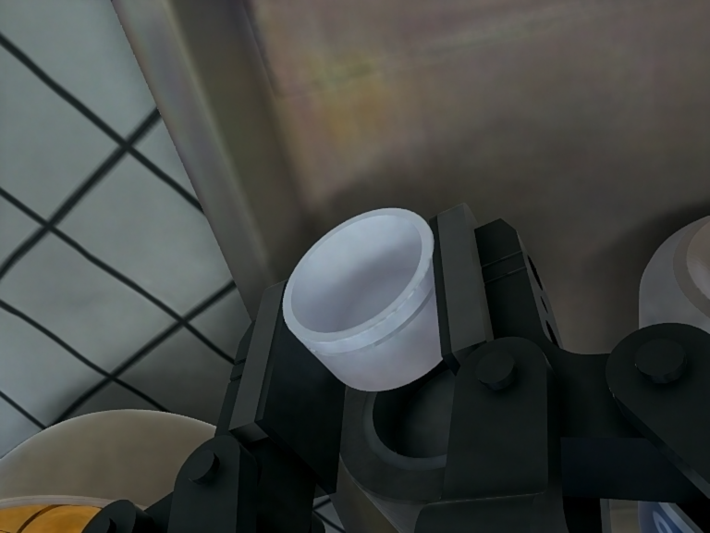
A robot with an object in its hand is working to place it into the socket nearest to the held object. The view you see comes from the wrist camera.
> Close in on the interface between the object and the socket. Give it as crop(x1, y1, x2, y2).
crop(220, 173, 580, 533)
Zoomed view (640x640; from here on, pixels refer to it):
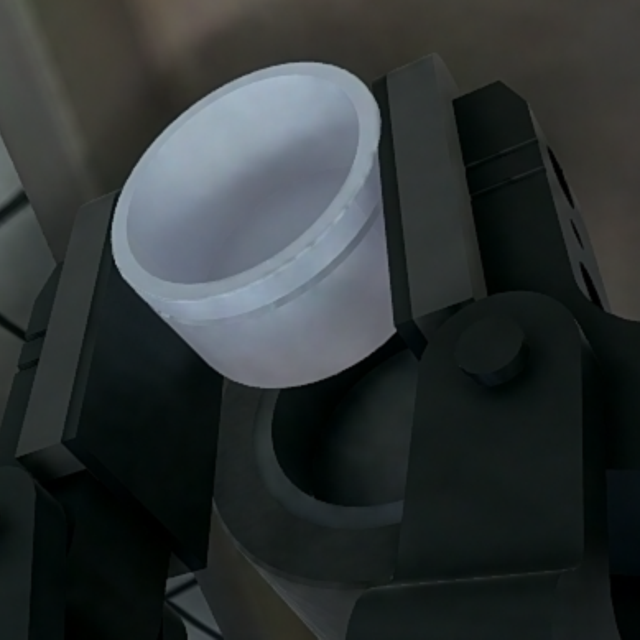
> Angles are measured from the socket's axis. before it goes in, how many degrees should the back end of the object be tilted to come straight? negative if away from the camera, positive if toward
-7°
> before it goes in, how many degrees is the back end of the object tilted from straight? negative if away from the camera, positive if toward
+7°
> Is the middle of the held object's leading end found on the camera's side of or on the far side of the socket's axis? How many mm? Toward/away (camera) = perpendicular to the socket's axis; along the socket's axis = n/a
3.5 mm to the far side
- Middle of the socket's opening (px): (394,385)
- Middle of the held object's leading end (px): (315,270)
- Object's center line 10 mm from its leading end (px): (270,214)
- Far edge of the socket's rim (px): (344,313)
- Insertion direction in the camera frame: [0.50, 0.72, 0.49]
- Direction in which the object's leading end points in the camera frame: [0.50, 0.63, 0.59]
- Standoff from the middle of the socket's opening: 16.5 mm
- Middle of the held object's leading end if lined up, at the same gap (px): (326,287)
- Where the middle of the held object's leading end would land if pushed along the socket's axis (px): (382,367)
